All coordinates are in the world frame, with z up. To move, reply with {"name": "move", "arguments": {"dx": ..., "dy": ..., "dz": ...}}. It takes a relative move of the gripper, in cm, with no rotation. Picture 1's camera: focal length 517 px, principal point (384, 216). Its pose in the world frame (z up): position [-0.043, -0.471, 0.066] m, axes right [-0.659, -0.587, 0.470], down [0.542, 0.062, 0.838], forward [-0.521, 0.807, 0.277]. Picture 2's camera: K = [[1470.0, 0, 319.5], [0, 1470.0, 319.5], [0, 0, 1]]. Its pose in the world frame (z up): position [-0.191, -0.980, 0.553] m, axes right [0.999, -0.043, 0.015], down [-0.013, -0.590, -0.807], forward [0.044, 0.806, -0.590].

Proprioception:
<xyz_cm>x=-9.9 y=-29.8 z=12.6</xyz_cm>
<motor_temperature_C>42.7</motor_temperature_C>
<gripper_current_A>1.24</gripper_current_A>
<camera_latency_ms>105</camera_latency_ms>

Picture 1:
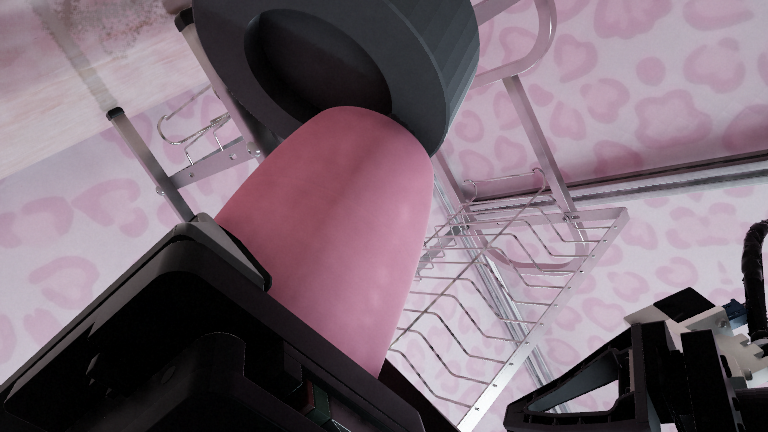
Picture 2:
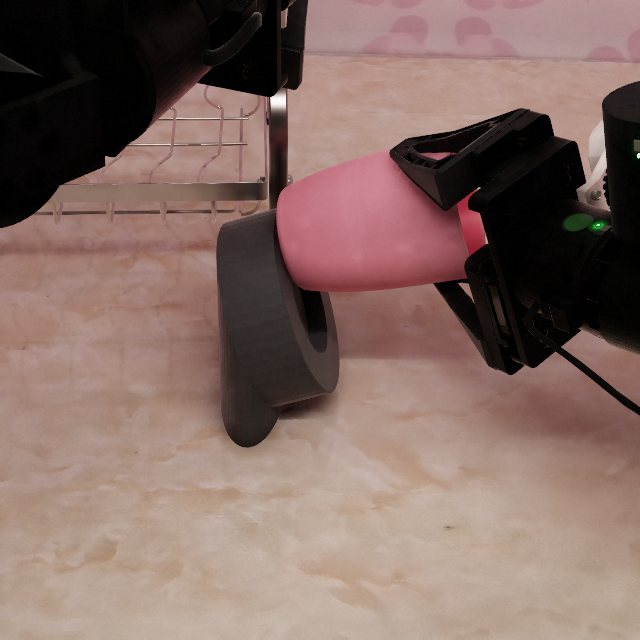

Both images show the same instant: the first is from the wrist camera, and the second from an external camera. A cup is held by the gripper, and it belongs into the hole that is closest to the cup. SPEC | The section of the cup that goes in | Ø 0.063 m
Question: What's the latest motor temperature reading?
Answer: 42.7 C
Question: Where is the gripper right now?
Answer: x=-9.9 y=-29.8 z=12.6
